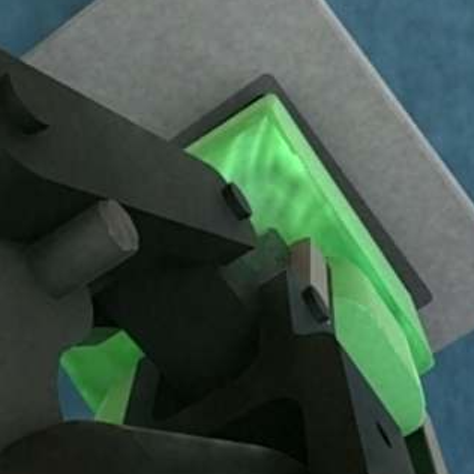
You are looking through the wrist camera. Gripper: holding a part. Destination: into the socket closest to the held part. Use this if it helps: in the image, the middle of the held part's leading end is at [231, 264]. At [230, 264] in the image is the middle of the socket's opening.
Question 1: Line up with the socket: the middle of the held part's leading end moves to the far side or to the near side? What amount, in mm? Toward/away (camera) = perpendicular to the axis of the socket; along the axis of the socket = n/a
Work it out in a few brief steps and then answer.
Leading end at [231, 264], socket at [230, 264]
Gap along the axis ≈ 9.5 mm
Pushed straight in, it lands at [236, 250]
Its miss has a component of 15.4 px to the near side
Scale that way ≈ 3.68 px/mm
Offset = 15.4 / 3.68 = 4.2 mm
Final answer: Far side, 4.2 mm
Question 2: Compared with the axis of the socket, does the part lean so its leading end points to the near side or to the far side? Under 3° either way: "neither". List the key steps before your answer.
Leading end at [231, 264]
10 mm back along its center line: [227, 277]
If it were straight, that would be at [225, 280]
The difference has a component of 3.1 px to the near side
At about 4.05 px/mm, that's 3.1 / 4.05 = 0.8 mm
Its back end leans asin(0.8 / 10) = 5° that way, so its leading end points to the far side
Final answer: Far side
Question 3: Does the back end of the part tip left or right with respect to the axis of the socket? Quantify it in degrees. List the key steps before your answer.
Leading end at [231, 264]
10 mm back along its center line: [227, 277]
If it were straight, that would be at [225, 280]
The difference has a component of 0.8 px right
At about 4.34 px/mm, that's 0.8 / 4.34 = 0.2 mm
Its back end leans asin(0.2 / 10) = 1° that way, so its leading end points left
Final answer: Right, 1°
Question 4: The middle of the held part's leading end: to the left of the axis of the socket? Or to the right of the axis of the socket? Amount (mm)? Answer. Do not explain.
Right, 0.2 mm
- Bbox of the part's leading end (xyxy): [59, 90, 413, 431]
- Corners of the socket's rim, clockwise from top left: [60, 235], [263, 91], [413, 295], [199, 425]
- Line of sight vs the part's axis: 18°
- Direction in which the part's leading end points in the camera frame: [0.13, -0.06, 0.99]
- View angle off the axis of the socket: 23°
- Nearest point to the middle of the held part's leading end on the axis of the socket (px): [225, 278]
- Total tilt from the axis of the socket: 5°
